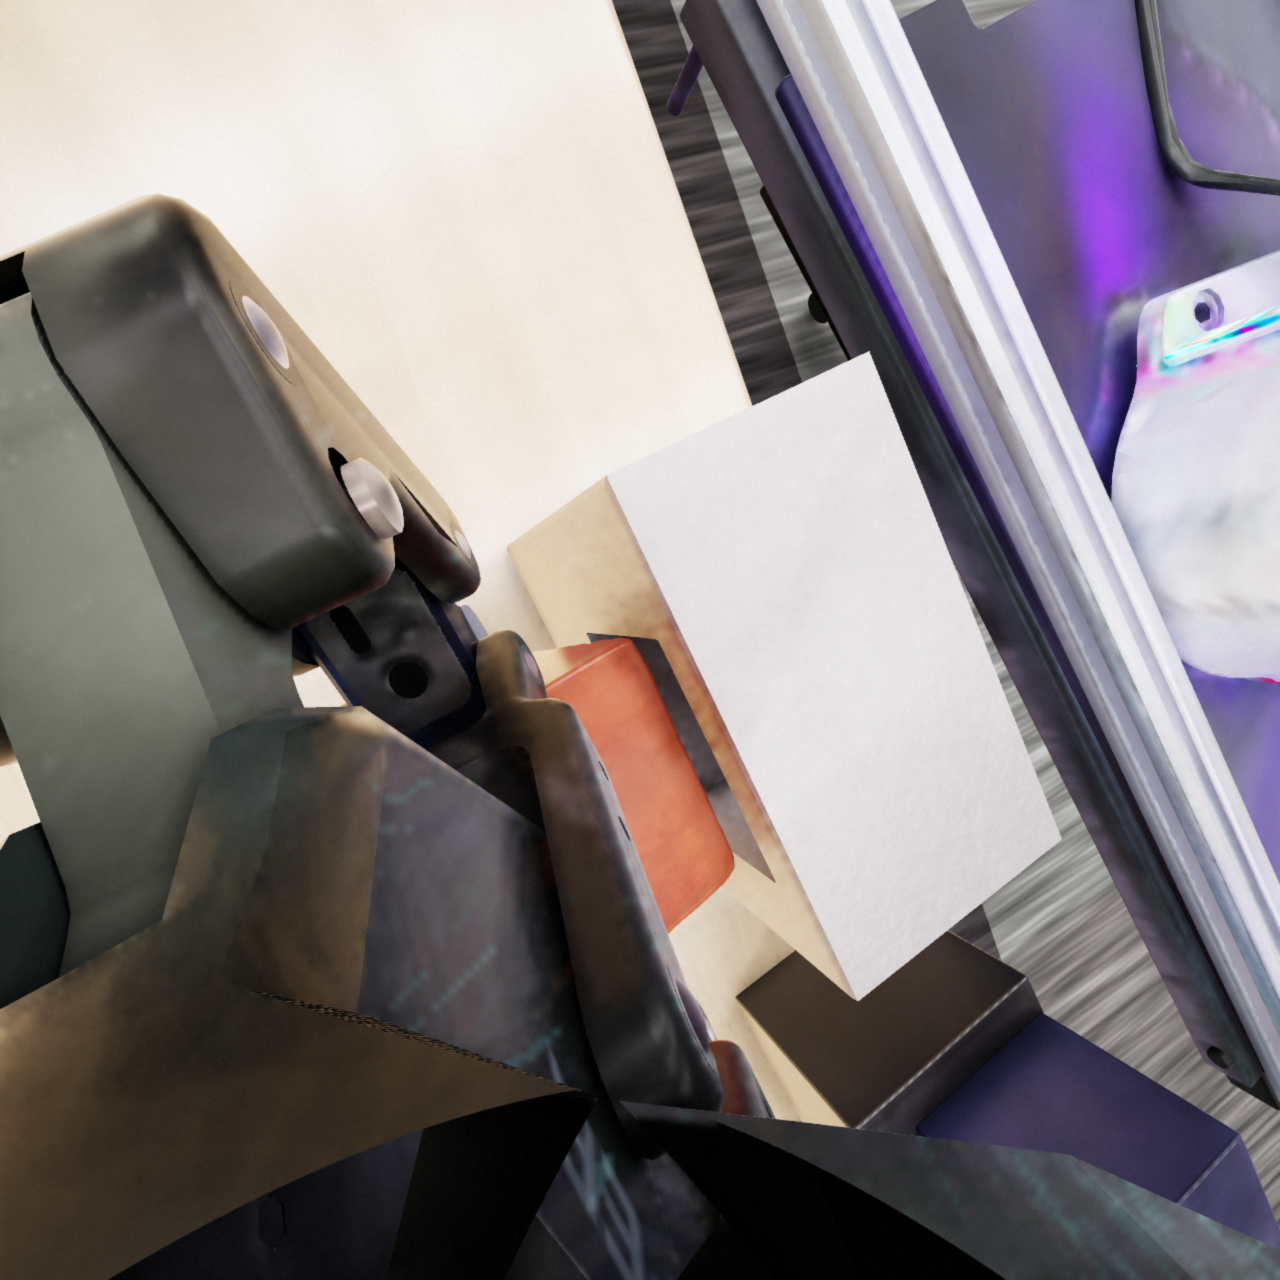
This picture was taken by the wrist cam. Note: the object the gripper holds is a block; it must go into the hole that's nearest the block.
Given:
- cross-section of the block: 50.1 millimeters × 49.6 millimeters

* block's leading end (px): (622, 748)
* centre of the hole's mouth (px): (668, 741)
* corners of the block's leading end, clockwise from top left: (525, 652), (635, 632), (743, 868), (613, 831)
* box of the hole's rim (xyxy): [585, 632, 776, 884]
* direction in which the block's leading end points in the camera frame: [0.74, -0.43, 0.51]
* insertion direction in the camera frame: [0.84, -0.47, 0.27]
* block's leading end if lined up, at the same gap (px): (632, 764)
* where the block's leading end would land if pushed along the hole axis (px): (659, 726)
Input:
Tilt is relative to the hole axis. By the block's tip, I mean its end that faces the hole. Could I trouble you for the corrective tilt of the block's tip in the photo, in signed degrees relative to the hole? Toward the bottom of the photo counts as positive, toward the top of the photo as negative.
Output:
+3.3°
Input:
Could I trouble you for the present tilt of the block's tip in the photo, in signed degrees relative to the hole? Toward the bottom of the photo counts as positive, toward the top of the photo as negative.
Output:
-3.3°
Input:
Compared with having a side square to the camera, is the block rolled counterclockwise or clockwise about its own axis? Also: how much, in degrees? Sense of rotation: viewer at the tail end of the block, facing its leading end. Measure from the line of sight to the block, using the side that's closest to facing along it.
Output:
clockwise, 18.8°
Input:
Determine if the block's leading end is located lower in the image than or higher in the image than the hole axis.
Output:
higher
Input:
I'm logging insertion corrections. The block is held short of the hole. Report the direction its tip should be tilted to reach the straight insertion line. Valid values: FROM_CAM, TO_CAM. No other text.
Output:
TO_CAM
